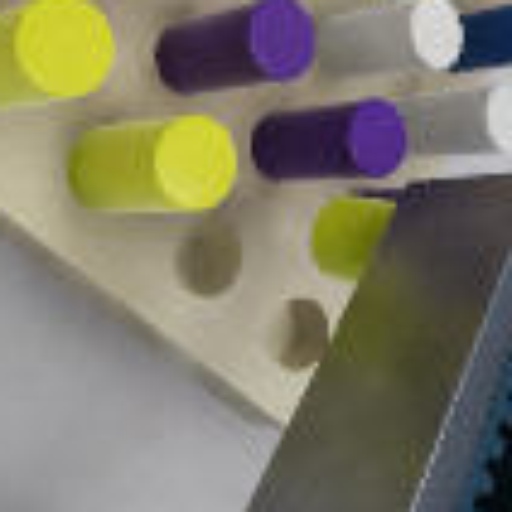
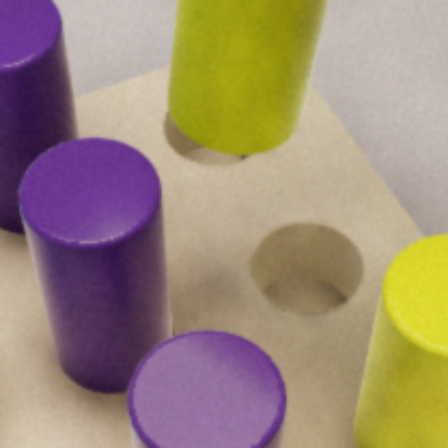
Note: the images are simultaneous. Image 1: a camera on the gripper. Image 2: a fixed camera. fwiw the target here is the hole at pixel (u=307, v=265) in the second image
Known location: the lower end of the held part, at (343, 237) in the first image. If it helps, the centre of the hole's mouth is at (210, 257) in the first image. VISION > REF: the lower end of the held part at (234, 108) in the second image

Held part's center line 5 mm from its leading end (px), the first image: (361, 241)
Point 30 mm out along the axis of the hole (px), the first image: (314, 263)
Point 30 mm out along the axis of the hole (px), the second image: (325, 94)
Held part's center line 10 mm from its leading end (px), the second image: (247, 32)
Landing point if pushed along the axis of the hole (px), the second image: (232, 262)
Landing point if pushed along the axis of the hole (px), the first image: (249, 235)
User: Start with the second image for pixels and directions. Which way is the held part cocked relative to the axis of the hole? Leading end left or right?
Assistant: Left
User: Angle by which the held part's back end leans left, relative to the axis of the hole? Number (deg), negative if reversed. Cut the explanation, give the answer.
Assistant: -6.5
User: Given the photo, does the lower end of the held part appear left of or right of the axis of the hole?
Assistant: Left
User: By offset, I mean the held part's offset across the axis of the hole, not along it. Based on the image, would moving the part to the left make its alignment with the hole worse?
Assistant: Yes
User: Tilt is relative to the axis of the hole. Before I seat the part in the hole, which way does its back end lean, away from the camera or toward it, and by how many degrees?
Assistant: Away from the camera, by 4.1 degrees.
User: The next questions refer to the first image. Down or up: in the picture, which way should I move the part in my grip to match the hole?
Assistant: down
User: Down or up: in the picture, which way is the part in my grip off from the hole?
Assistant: up
